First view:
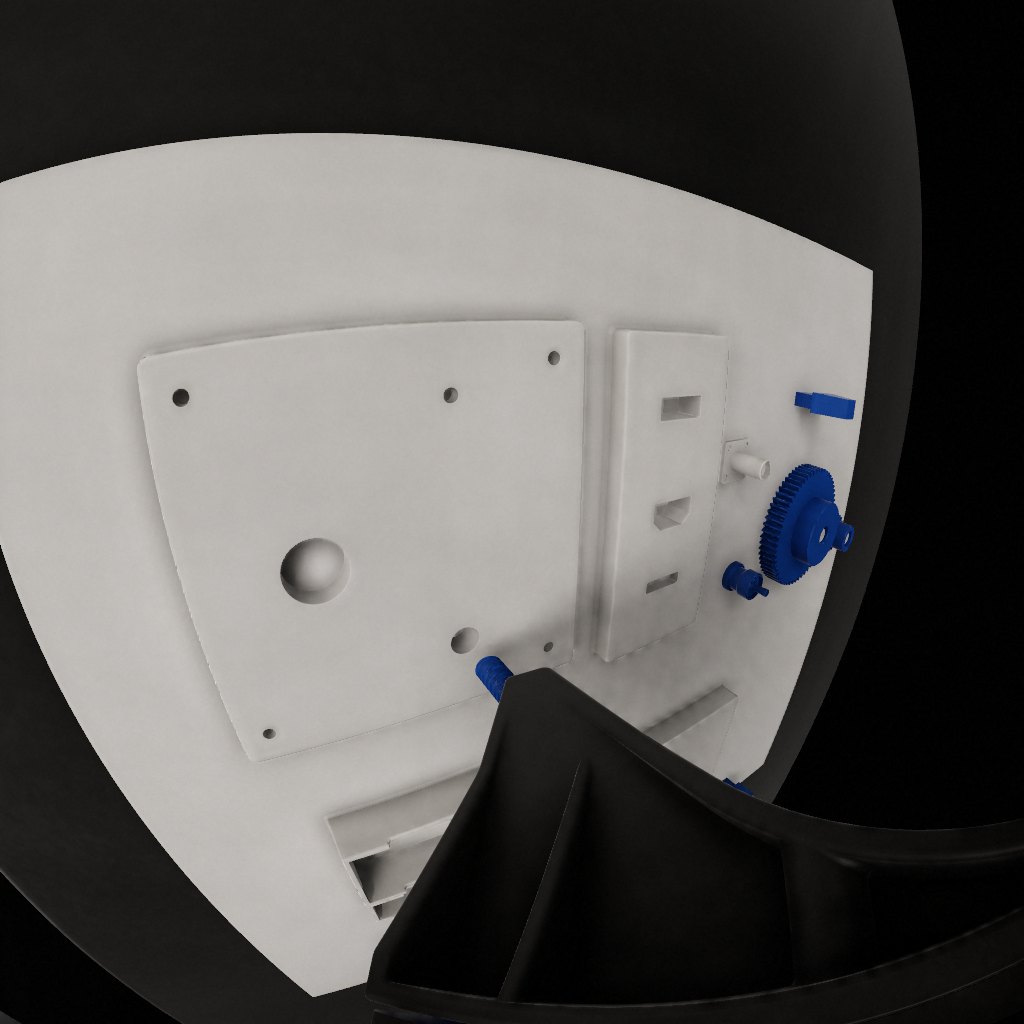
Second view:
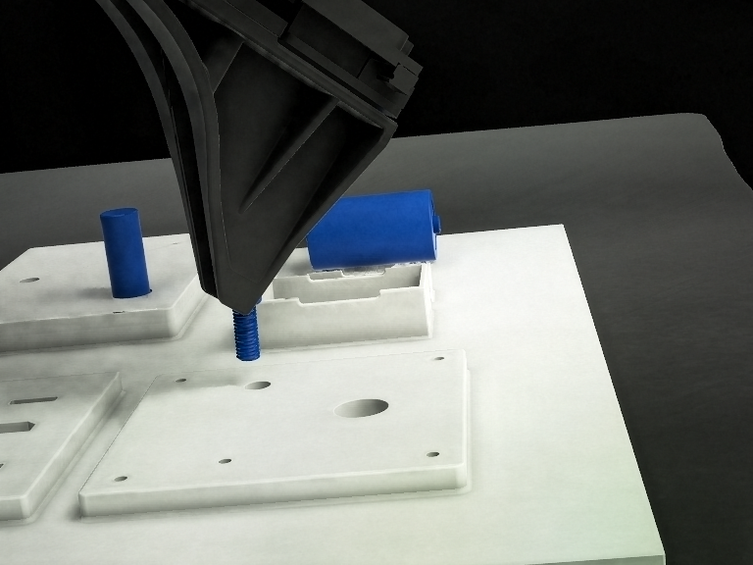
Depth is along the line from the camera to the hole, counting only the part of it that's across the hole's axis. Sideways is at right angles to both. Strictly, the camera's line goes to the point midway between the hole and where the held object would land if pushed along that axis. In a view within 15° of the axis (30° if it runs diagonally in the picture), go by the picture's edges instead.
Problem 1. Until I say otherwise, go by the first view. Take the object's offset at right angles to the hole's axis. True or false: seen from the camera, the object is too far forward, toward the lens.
False

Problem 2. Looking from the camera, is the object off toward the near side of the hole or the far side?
Far side

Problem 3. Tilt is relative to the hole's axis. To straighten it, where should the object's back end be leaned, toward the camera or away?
It should be leaned away from the camera.

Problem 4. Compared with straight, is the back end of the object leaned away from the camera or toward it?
Toward the camera
